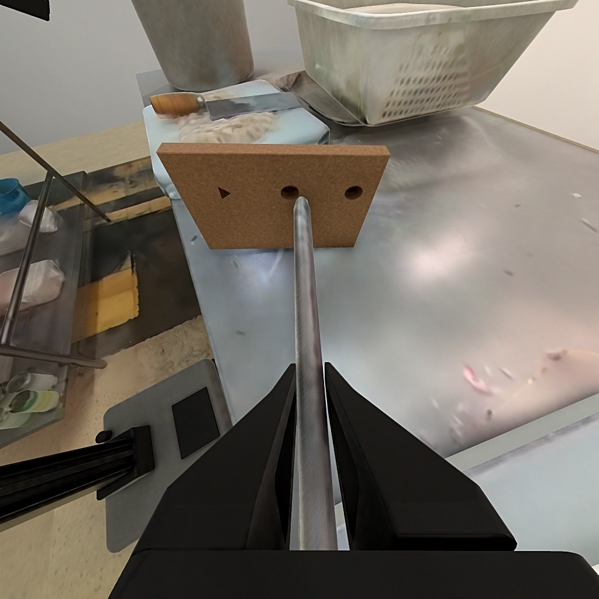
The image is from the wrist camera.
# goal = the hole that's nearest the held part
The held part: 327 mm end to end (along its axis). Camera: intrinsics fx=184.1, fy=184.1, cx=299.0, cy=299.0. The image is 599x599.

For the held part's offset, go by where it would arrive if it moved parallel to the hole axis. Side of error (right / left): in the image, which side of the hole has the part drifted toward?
Right
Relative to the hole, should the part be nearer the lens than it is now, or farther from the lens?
Farther
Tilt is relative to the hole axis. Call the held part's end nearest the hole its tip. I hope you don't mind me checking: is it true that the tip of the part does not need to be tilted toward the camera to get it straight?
Yes
